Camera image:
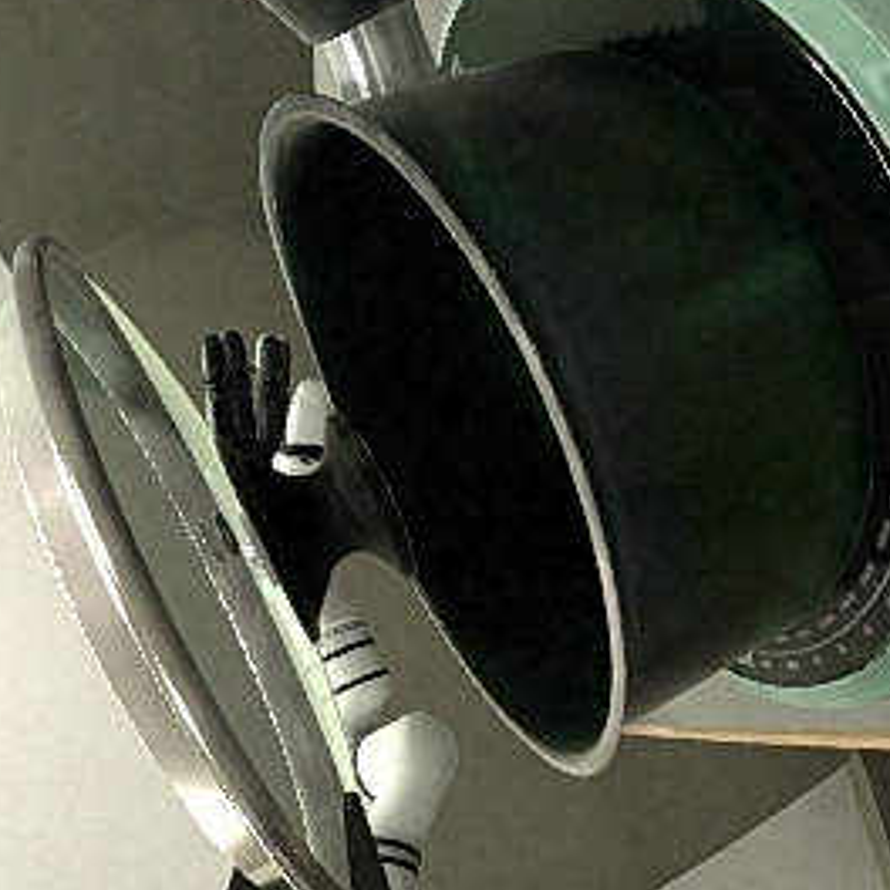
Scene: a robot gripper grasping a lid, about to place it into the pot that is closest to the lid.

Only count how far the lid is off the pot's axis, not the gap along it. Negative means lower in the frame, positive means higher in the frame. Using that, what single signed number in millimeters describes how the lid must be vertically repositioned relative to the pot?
+5.8 mm
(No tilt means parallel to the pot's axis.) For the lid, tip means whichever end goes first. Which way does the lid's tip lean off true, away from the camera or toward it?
Toward
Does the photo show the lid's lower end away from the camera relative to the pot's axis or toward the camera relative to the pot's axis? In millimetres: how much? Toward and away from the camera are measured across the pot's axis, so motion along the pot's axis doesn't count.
Can't tell exactly from this view: somewhere between 8.0 mm toward and 8.0 mm away. I'd look again from closer, or from another side.
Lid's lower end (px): (384, 489)
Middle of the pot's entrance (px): (417, 450)
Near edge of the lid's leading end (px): (394, 486)
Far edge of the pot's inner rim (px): (368, 476)
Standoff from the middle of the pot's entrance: 11.8 mm
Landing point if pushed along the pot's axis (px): (423, 471)
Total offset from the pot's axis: 6.7 mm
